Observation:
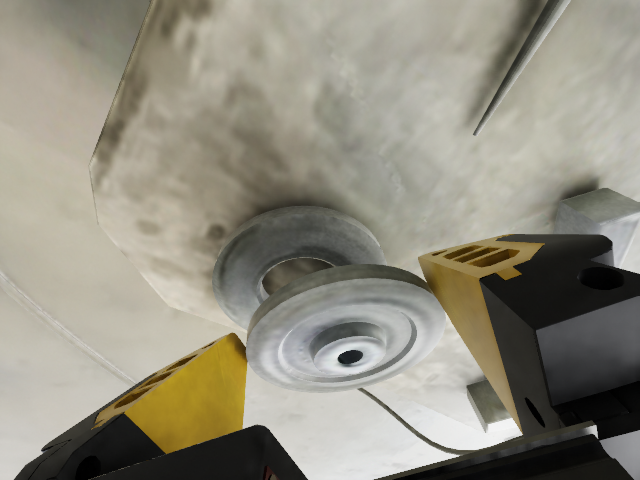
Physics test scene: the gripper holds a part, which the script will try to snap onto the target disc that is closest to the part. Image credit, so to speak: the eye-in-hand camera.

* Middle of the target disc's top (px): (303, 292)
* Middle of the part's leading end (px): (344, 333)
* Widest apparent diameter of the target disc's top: 167 px
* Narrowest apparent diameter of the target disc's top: 118 px
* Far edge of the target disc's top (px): (311, 341)
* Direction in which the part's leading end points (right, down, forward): [-0.13, -0.62, 0.77]
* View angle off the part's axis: 58 degrees
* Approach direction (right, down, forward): [-0.09, -0.58, 0.81]
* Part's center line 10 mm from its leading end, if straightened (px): (348, 350)
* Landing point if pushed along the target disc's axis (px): (337, 296)
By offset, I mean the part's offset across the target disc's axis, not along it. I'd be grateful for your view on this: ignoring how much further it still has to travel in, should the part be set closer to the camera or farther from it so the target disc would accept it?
closer
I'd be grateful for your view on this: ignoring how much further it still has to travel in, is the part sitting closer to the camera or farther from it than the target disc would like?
farther
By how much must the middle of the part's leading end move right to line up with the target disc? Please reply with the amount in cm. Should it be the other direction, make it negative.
-1.95
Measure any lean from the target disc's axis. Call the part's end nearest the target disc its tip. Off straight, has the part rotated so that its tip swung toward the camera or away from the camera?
Toward the camera
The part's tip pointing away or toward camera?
toward
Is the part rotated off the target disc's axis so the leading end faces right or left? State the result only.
Left
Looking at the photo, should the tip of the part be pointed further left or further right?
It should be pointed further right.
